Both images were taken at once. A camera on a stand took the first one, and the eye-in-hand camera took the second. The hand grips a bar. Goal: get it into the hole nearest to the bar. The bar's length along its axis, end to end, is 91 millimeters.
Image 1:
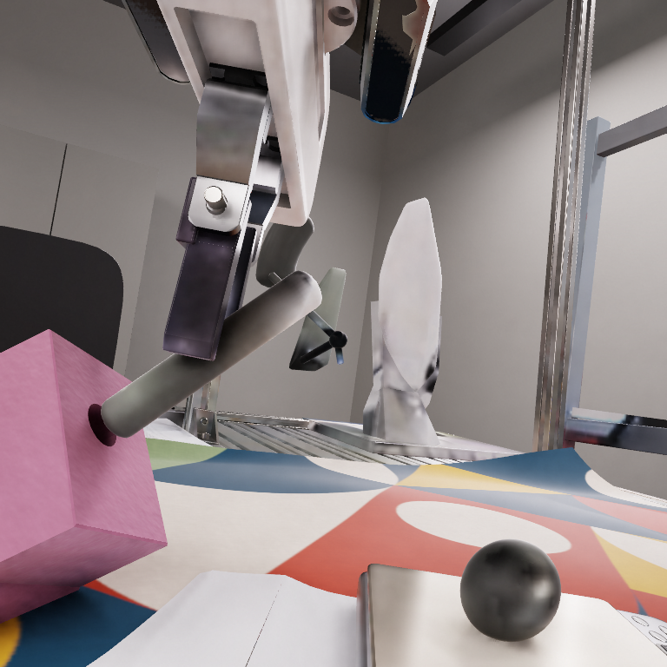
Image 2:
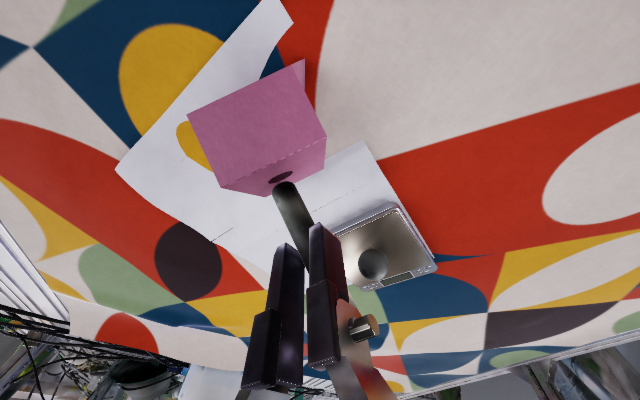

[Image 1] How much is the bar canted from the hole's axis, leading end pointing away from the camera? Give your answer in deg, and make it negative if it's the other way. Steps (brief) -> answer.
If it were straight, the bar would be seen about 64° from end-on
It's seen about 72° from end-on
Its rear end leans 72 - 64 = 8° farther from the camera, so its leading end points closer to the camera
Final answer: -8
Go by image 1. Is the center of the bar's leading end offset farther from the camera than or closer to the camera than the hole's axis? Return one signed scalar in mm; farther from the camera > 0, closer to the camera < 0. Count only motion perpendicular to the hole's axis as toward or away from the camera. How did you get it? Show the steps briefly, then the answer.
Image 1: leading end at (107, 425), hole at (102, 424)
Image 2: leading end at (280, 184), hole at (280, 177)
Let g be the gap along the axis, d the offset away from image 1's camera, and s the offset downward in image 1
s ≈ 1.1 mm
In image 1 it looks 1.4 mm out along the axis: 0.89 g + 0.45 d = 1.4
In image 2 it looks -1.8 mm across the axis (right is positive): 0.79 d + 0.61 s = -1.8
Solving: g = 3.2 mm, d = -3.1 mm
Final answer: -3.1
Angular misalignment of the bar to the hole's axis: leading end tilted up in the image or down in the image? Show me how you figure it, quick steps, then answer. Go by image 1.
Leading end at (107, 425)
50 mm back along its center line: (224, 345)
If it were straight, that would be at (232, 365)
The difference has a component of 21.7 px up in the image
At about 2.77 px/mm, that's 21.7 / 2.77 = 7.8 mm
Its rear end leans asin(7.8 / 50) = 9° that way, so its leading end points down in the image
Final answer: down
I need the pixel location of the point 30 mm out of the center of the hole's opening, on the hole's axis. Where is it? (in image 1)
(175, 389)
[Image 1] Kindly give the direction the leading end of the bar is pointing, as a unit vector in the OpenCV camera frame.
[-0.82, 0.57, -0.09]
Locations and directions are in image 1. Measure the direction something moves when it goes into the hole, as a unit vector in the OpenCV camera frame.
[-0.90, 0.43, 0.04]
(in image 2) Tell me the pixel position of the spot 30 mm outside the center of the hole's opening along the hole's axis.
(302, 221)
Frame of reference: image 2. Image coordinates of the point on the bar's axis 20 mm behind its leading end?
(294, 212)
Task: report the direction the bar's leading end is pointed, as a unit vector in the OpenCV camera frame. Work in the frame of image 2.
[-0.46, -0.86, 0.24]
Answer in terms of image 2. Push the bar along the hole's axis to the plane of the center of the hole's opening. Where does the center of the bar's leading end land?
(278, 179)
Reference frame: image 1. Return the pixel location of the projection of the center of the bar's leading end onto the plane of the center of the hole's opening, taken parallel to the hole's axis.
(100, 429)
